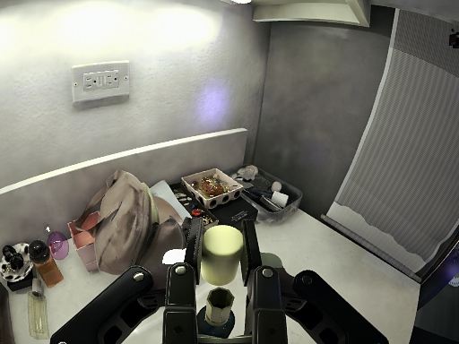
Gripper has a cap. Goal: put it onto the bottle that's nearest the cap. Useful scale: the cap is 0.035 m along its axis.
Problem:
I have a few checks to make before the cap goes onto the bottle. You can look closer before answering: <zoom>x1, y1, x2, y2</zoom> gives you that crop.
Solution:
<zoom>160, 230, 270, 340</zoom>
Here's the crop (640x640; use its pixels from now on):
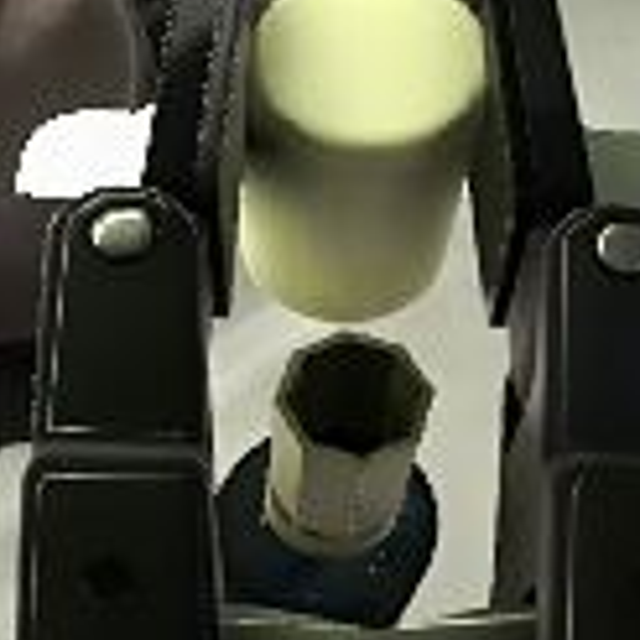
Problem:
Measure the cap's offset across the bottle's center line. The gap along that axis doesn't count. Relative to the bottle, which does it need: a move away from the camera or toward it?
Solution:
toward
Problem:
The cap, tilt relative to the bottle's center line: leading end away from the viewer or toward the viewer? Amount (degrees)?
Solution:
0.6 deg toward
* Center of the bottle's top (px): (355, 397)
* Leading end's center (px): (344, 241)
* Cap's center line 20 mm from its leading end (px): (354, 141)
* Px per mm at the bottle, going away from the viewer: 6.6
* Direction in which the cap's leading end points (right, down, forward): [-0.09, 0.88, 0.47]
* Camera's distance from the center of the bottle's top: 16.0 cm
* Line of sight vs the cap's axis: 33.6 deg
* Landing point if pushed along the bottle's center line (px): (333, 325)
